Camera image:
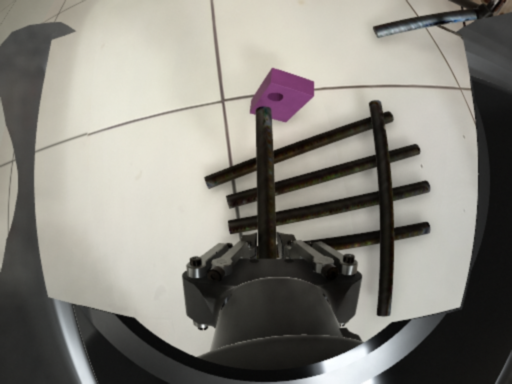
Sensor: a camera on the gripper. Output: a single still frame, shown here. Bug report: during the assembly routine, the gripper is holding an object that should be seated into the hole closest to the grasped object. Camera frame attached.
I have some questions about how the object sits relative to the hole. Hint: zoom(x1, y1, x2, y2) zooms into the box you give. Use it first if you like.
zoom(210, 60, 320, 170)
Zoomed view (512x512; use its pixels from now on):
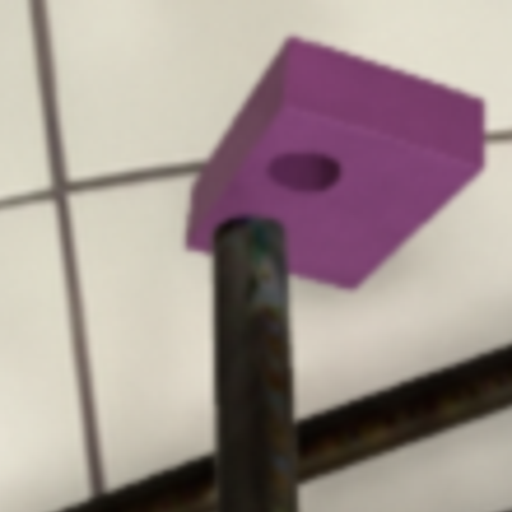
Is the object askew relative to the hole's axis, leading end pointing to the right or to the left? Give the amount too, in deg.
6.5° left
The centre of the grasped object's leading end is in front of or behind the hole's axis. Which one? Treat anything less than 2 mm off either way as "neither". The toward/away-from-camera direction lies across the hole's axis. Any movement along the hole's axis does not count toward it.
In front
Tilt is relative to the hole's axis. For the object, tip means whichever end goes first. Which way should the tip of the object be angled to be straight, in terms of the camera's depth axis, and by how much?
Toward the camera, 4.8°
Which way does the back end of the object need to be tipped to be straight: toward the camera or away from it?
The back end needs to be tipped away from the camera.
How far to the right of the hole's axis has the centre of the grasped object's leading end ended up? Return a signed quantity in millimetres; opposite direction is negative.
-12.0
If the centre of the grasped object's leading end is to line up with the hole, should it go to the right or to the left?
Right
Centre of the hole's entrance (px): (305, 172)
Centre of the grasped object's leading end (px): (250, 236)
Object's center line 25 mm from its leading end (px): (253, 326)
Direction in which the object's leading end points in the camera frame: [-0.01, -0.96, 0.28]
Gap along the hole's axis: 22.5 mm
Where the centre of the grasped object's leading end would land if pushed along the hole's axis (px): (258, 159)
